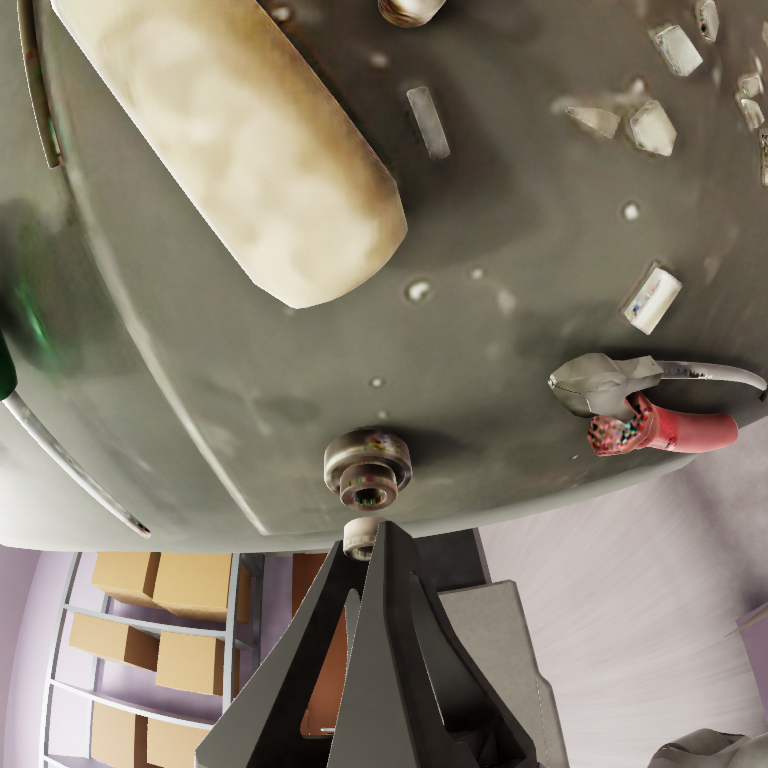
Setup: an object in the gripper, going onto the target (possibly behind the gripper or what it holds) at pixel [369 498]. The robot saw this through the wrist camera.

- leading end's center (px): [370, 527]
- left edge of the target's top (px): [340, 500]
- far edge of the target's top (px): [370, 512]
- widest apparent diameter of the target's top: 58 px
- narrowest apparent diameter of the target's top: 30 px
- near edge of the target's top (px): [368, 482]
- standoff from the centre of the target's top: 12.2 mm
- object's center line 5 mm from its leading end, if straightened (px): [372, 542]
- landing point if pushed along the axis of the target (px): [367, 494]
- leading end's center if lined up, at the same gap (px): [372, 531]
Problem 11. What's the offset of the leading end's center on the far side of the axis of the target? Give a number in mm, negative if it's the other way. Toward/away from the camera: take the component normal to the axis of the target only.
-2.8
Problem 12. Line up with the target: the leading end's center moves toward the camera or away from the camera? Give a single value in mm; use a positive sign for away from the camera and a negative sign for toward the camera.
2.8
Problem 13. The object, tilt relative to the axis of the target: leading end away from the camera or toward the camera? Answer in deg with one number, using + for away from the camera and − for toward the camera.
1
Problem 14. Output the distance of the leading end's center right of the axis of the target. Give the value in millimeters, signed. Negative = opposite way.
-0.3
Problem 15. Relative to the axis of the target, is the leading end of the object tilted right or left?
right
